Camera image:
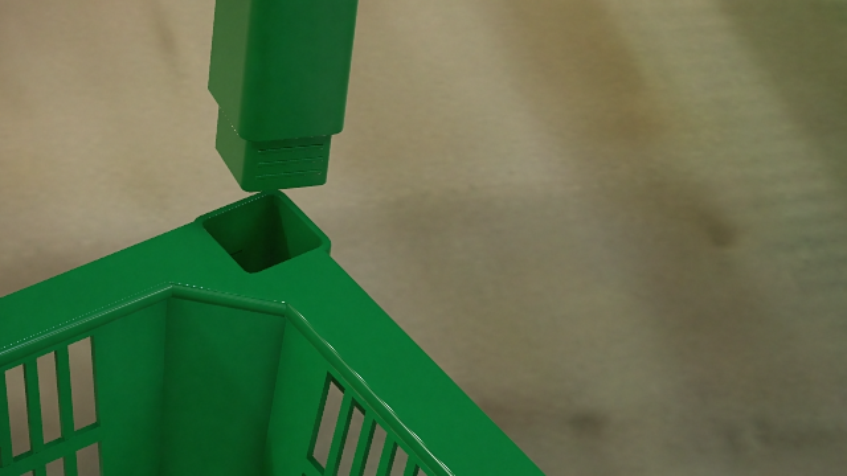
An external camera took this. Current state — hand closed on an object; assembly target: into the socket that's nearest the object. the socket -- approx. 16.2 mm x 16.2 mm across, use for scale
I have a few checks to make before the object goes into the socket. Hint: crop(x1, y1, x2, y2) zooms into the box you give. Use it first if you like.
crop(20, 0, 430, 410)
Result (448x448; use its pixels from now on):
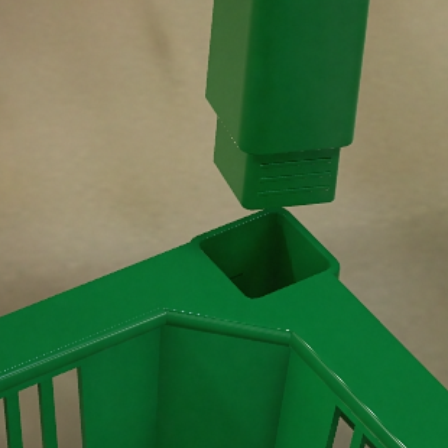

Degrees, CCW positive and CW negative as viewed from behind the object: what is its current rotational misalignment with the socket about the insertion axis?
-15°

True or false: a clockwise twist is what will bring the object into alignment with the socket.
False

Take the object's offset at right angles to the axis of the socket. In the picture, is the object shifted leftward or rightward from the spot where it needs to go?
It's shifted rightward.

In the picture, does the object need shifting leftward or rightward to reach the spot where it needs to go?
It needs shifting leftward.

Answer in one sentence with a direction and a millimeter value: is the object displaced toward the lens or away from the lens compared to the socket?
It is displaced 4.1 mm away from the lens.

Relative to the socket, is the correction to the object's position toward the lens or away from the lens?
Toward the lens

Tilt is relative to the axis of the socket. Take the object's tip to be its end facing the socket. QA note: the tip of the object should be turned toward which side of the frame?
Right

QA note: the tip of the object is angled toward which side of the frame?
Left

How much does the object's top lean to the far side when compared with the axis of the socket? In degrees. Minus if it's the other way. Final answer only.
10

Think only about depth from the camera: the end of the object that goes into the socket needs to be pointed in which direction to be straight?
Away from the camera
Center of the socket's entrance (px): [264, 254]
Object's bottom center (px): [275, 182]
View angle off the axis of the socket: 49°
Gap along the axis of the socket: 11.7 mm
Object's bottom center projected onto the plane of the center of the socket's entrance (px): [271, 237]
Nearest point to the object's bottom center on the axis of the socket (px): [268, 198]
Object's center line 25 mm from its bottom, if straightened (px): [283, 58]
